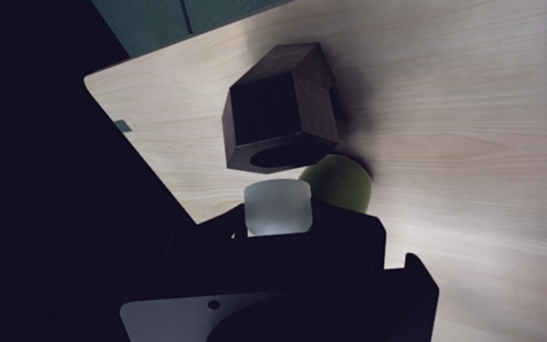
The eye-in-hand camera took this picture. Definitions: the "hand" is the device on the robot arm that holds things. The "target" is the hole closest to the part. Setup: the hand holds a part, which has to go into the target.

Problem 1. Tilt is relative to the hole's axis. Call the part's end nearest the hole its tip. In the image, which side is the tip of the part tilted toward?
Right
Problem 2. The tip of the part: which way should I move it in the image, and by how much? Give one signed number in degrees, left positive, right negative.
5°
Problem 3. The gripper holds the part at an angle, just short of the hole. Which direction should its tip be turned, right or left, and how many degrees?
Left, 5 degrees
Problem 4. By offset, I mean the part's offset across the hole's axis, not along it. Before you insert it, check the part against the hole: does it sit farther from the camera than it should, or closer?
Closer
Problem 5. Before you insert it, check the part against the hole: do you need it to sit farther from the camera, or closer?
Farther
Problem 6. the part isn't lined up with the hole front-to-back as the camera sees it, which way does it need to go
back, away from the camera
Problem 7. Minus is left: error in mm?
-6 mm
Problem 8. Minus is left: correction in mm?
6 mm
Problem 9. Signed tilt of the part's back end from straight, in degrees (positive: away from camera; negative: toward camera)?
-5°
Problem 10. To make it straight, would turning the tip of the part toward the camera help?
Yes
